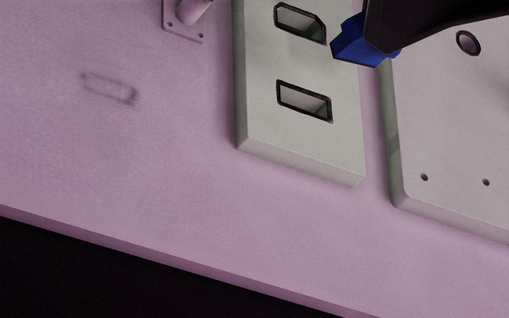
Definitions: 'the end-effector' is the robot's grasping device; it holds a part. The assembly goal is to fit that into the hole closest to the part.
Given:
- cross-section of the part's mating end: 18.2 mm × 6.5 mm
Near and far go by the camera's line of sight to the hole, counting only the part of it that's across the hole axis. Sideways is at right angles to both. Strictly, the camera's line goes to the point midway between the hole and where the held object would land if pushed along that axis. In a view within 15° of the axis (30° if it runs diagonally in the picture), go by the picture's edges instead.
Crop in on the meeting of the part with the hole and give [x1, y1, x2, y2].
[250, 0, 400, 150]
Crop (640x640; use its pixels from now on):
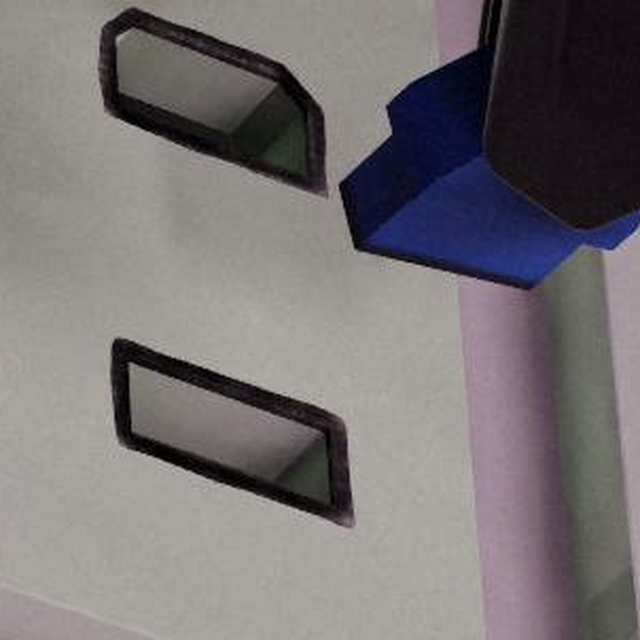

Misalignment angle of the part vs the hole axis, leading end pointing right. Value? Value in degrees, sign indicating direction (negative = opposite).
-3

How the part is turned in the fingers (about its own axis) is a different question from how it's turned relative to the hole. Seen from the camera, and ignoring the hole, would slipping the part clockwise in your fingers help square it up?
Yes

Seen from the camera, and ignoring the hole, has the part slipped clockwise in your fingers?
No

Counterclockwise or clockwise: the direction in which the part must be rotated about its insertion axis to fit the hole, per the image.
clockwise

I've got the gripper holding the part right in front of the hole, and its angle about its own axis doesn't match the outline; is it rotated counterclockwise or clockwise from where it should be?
It's rotated 11° counterclockwise from where it should be.

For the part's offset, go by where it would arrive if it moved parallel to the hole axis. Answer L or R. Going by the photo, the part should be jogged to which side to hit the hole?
L

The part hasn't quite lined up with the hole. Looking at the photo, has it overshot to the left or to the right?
It has overshot to the right.
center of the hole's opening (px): (232, 431)
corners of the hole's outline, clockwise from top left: (127, 354), (330, 427), (336, 508), (130, 435)
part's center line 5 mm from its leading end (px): (471, 204)
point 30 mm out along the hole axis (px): (431, 229)
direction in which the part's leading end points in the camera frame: [-0.56, 0.50, 0.66]
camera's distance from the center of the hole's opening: 59.7 cm
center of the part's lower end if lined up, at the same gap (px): (428, 232)
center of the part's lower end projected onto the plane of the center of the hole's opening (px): (237, 436)
